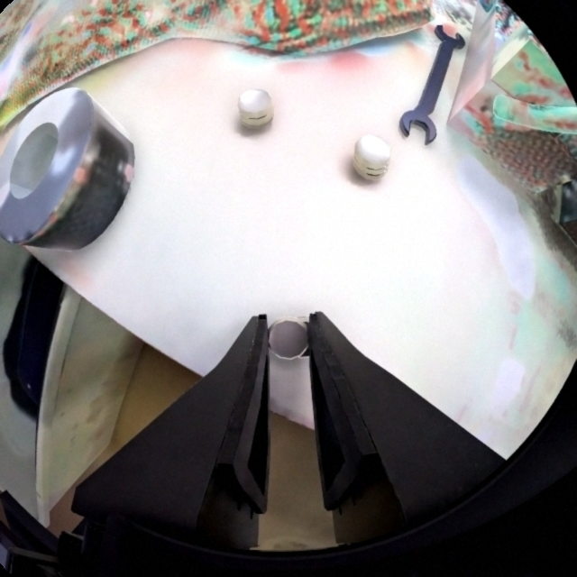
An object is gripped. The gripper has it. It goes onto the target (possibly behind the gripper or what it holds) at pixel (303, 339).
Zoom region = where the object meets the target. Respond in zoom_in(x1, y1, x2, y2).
zoom_in(230, 270, 350, 390)
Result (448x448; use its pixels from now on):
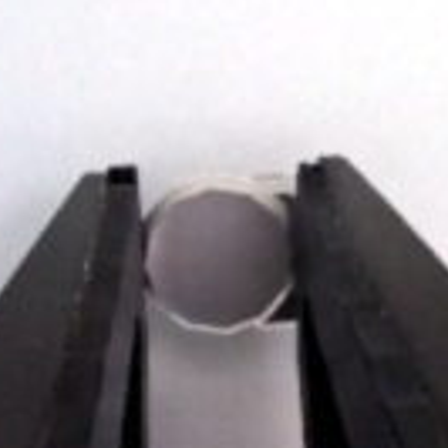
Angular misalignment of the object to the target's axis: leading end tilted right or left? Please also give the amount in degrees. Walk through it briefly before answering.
Leading end at [217, 248]
10 mm back along its center line: [220, 274]
If it were straight, that would be at [217, 268]
The difference has a component of 2.2 px right
At about 10.86 px/mm, that's 2.2 / 10.86 = 0.2 mm
Its back end leans asin(0.2 / 10) = 1° that way, so its leading end points left
So: left, 1°
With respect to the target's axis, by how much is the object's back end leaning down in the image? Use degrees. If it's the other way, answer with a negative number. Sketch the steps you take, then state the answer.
Leading end at [217, 248]
10 mm back along its center line: [220, 274]
If it were straight, that would be at [217, 268]
The difference has a component of 5.6 px down in the image
At about 10.47 px/mm, that's 5.6 / 10.47 = 0.5 mm
Its back end leans asin(0.5 / 10) = 3° that way, so its leading end points up in the image
So: 3
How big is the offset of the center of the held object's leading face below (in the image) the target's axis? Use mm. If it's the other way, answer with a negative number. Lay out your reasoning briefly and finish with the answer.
Leading end at [217, 248], target at [276, 259]
Gap along the axis ≈ 3.0 mm
Pushed straight on, it lands at [217, 243]
Its miss has a component of 15.8 px up in the image
Scale that way ≈ 9.26 px/mm
Offset = 15.8 / 9.26 = 1.7 mm
So: -1.7
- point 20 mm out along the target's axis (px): [289, 304]
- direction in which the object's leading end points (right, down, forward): [-0.02, -0.07, 1.00]
